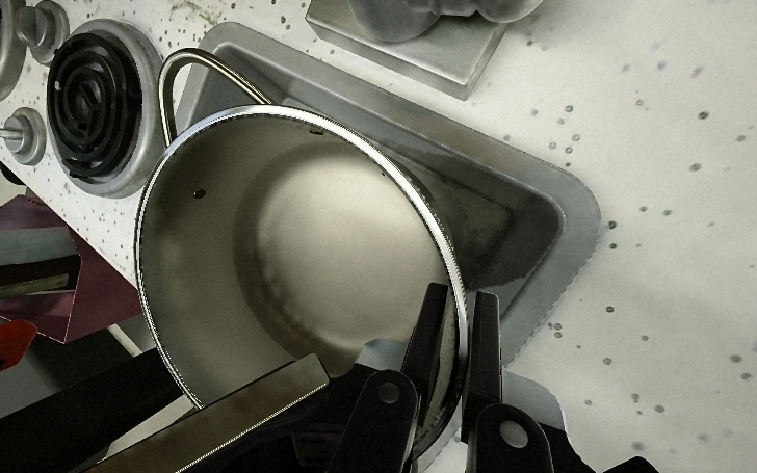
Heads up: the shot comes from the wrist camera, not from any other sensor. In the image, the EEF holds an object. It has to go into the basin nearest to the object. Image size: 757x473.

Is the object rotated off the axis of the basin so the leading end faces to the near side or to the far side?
near side
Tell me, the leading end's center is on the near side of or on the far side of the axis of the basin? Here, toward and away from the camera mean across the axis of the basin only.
near side
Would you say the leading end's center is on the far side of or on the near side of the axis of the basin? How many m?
0.027 m to the near side
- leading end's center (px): (340, 256)
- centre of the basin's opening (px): (300, 234)
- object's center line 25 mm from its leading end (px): (316, 272)
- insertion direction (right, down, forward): [0.36, -0.07, 0.93]
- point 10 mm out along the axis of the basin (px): (291, 236)
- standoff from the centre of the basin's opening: 0.012 m
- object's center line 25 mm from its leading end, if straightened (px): (317, 266)
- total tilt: 7°
